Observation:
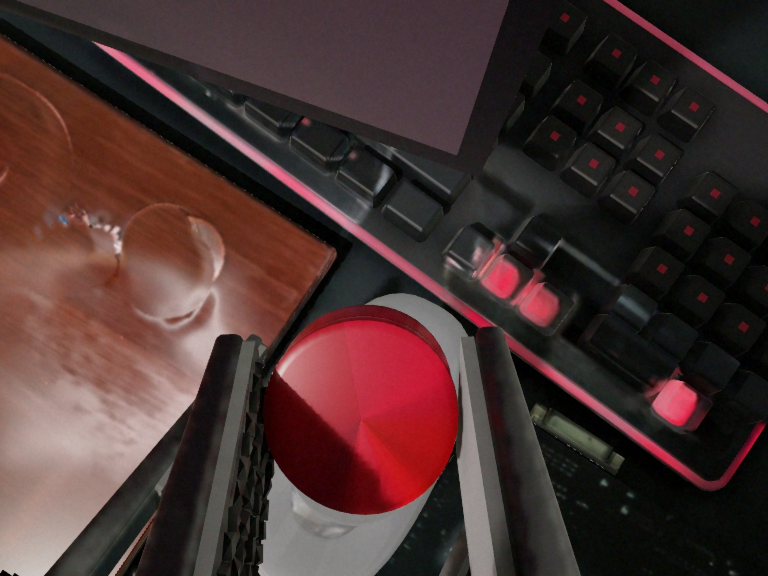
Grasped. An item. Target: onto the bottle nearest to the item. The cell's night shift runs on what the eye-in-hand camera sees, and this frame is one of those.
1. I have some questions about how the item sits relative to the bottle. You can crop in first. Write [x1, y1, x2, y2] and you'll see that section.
[160, 136, 600, 576]
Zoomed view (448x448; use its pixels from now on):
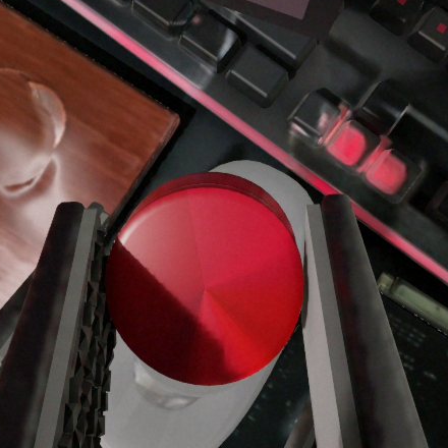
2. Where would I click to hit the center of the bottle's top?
(199, 325)
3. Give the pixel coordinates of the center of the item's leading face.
(209, 261)
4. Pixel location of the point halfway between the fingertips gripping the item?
(206, 264)
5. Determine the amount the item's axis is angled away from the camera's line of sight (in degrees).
13
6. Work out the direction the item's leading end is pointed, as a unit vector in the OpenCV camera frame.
[0.01, -0.08, 1.00]
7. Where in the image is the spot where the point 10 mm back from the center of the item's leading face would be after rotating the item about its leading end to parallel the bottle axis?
(208, 260)
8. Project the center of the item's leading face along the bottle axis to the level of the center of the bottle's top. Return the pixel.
(209, 263)
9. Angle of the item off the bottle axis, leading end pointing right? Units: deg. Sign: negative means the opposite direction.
+1
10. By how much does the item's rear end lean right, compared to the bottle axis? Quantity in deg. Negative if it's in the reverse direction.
-1
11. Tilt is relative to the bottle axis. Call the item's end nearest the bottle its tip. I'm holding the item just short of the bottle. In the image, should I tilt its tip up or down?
Down
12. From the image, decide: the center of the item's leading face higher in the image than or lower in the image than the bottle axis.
higher
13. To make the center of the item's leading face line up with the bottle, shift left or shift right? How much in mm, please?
2 mm left
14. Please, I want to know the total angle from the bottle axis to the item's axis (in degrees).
14
